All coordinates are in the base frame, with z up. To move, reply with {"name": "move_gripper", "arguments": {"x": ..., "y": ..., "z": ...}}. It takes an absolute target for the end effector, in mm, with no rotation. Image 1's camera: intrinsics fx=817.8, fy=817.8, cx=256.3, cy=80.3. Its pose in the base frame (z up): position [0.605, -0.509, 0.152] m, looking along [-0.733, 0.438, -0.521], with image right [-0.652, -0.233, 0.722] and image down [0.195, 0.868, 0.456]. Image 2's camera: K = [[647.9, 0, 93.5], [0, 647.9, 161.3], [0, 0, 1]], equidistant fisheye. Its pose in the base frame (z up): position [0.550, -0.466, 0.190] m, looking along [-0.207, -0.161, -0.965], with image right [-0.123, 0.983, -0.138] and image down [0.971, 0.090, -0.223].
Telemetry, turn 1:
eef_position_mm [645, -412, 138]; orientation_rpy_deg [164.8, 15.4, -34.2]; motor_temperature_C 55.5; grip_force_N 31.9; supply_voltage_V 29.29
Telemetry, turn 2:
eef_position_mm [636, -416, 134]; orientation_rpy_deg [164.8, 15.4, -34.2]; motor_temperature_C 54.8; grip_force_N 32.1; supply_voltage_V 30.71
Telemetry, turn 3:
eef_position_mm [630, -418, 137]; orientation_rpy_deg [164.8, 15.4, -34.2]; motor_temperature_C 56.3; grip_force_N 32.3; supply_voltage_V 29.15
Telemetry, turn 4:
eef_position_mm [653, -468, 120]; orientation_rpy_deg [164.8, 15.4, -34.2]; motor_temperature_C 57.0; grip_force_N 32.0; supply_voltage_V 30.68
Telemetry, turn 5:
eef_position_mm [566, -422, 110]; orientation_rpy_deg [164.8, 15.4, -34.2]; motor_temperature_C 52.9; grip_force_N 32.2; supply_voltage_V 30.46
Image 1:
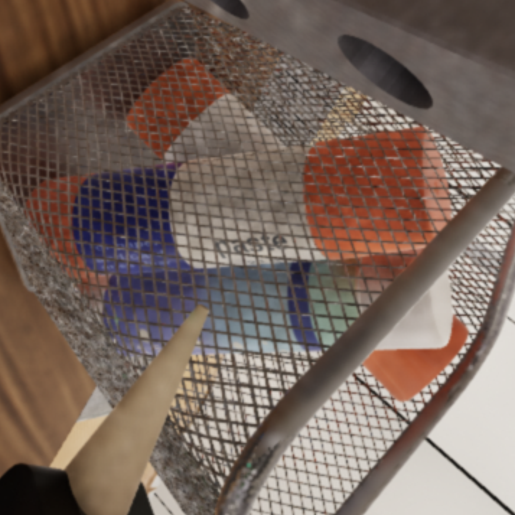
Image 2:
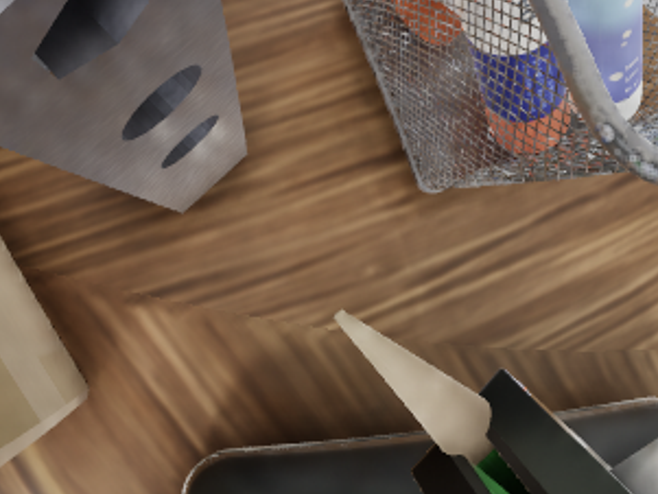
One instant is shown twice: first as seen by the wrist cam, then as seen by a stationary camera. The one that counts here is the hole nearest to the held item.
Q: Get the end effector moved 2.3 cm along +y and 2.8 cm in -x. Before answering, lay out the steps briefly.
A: Now at [566, -422, 110]
Move by [-28, 23, 0]
x: 566 - 28 = 538
y: -422 + 23 = -399
z: 110 + 0 = 110
Final answer: {"name": "move_gripper", "arguments": {"x": 538, "y": -399, "z": 110}}
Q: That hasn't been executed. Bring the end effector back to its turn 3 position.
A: {"name": "move_gripper", "arguments": {"x": 630, "y": -418, "z": 137}}
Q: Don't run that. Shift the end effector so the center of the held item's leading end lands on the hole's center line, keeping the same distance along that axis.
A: {"name": "move_gripper", "arguments": {"x": 565, "y": -421, "z": 109}}
